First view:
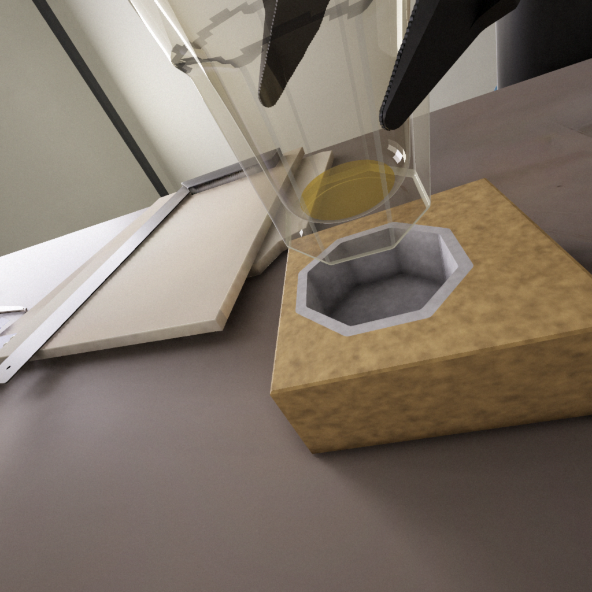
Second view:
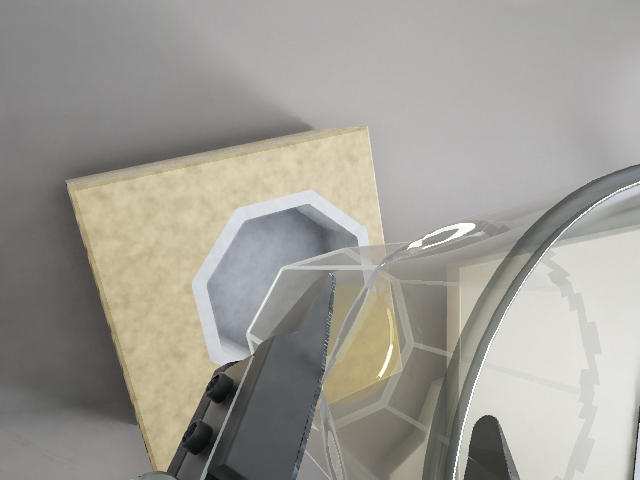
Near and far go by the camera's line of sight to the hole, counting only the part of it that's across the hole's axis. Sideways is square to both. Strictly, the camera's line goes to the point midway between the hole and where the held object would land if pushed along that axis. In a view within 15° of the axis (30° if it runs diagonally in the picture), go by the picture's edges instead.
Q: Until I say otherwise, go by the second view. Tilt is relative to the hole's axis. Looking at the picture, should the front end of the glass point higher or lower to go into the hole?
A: higher

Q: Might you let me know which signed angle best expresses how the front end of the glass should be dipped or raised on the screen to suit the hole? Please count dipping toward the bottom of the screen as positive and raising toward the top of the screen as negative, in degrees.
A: -6.0°

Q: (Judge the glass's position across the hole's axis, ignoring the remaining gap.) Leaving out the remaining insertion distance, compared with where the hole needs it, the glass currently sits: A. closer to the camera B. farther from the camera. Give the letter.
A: B

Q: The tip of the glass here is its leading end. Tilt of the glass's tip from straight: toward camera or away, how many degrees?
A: Away, 9.0°

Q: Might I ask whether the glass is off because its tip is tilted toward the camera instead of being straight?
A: No

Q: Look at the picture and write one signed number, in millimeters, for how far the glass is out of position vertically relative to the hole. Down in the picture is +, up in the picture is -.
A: +6.7 mm
